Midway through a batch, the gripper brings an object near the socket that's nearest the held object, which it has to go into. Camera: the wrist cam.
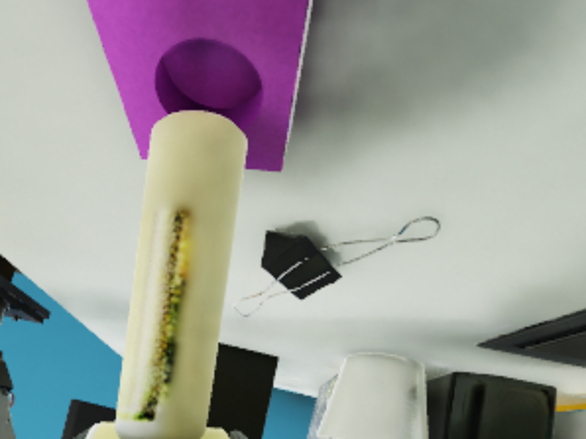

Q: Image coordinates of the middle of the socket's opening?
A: (207,94)
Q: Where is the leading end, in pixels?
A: (197,133)
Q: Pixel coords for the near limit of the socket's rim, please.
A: (221,41)
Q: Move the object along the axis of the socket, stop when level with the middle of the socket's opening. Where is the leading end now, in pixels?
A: (206,100)
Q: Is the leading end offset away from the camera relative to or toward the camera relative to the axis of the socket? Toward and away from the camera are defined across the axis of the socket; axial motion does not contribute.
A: away
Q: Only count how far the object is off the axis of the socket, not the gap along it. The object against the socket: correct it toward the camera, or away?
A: toward the camera
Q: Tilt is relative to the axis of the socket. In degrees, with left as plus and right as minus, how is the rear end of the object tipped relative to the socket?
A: -9°
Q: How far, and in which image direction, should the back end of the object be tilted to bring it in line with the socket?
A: 9° to the left
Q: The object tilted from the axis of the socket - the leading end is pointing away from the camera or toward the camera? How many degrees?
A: 12 deg toward
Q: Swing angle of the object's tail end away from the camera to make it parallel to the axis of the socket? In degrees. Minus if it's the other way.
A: -12
